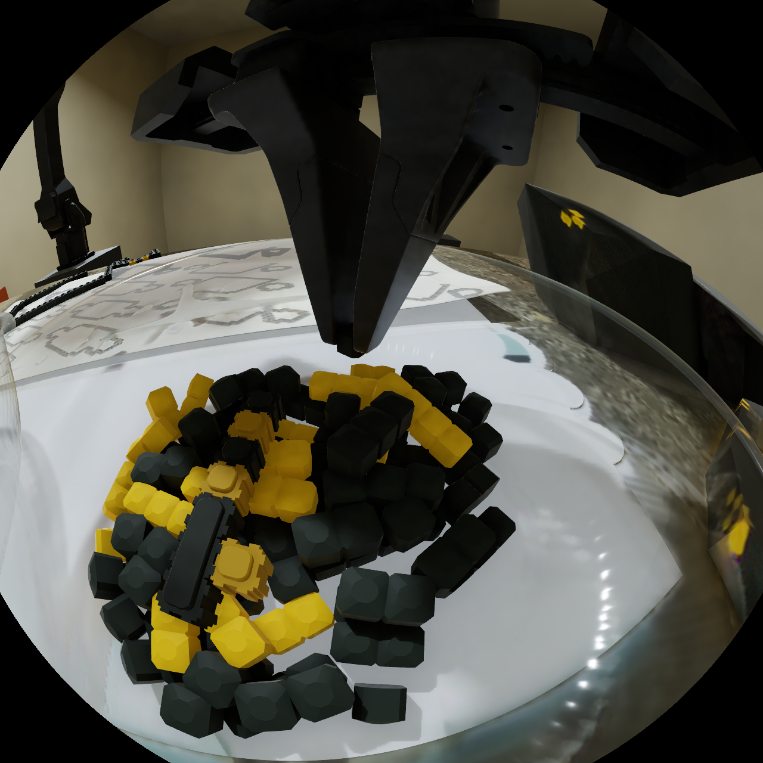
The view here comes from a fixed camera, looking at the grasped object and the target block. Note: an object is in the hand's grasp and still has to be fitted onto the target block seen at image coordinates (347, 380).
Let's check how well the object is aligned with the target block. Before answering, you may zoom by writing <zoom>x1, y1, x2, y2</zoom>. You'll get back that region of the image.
<zoom>260, 300, 420, 460</zoom>
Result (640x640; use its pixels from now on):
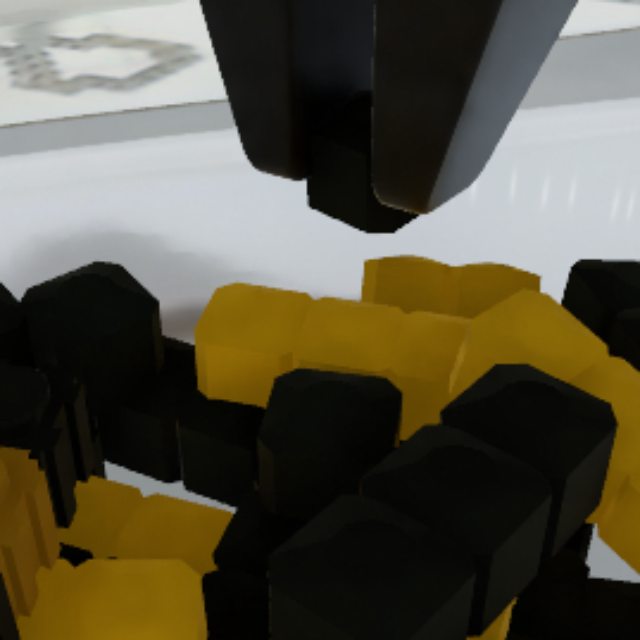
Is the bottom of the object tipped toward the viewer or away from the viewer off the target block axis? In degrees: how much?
toward, 0.5 degrees
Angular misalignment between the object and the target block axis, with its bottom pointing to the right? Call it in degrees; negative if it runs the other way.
+2.8
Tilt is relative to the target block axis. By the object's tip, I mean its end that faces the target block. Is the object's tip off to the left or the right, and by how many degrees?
The right, 2.8°
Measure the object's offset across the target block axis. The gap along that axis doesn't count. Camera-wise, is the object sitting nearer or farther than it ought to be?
farther
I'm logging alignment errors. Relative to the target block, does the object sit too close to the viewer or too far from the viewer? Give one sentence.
It sits too far from the viewer.
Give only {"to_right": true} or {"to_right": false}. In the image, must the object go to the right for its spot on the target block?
{"to_right": false}
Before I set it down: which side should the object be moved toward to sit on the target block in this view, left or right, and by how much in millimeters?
Left, 1.5 millimeters
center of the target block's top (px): (349, 320)
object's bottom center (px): (375, 196)
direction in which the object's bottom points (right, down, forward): [-0.04, 0.79, 0.61]
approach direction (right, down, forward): [-0.09, 0.79, 0.61]
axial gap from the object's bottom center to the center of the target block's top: 3.5 mm
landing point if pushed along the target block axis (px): (373, 235)
